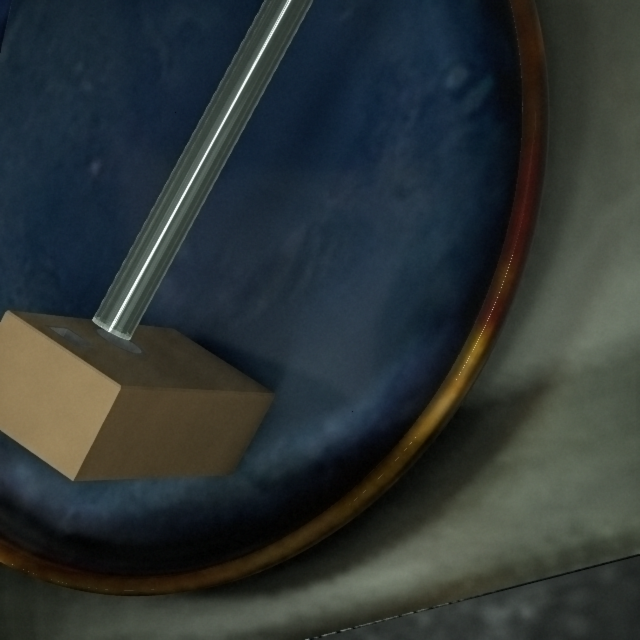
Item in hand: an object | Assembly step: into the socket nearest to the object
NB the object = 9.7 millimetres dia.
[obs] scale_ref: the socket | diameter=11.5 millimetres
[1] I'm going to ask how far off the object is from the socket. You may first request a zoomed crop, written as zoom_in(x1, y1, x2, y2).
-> zoom_in(10, 190, 210, 390)
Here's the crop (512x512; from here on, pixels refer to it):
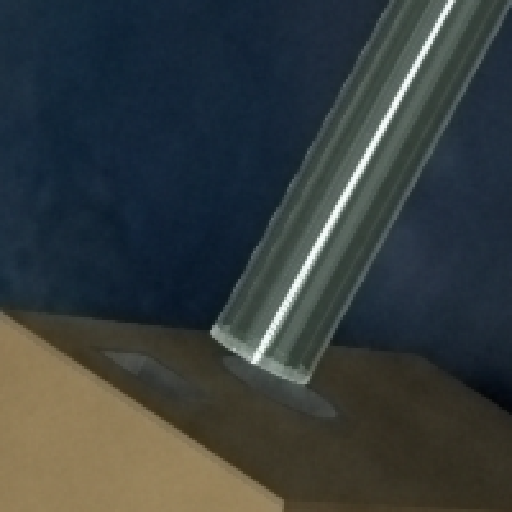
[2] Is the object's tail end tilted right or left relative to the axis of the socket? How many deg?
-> 1° right
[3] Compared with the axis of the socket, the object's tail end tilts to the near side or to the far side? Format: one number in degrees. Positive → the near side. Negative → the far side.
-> -4
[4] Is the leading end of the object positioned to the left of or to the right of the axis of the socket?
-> left
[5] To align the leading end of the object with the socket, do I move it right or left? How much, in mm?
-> 3 mm right
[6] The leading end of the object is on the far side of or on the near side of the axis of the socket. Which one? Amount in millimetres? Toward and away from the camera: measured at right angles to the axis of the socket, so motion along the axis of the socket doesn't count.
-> 6 mm to the near side
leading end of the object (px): (258, 358)
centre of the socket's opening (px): (279, 387)
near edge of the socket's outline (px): (273, 399)
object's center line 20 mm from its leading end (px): (364, 163)
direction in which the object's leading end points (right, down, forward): [-0.48, 0.87, 0.08]
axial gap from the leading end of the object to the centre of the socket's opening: 3 mm
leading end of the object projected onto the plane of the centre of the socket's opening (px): (245, 385)
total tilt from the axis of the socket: 4°
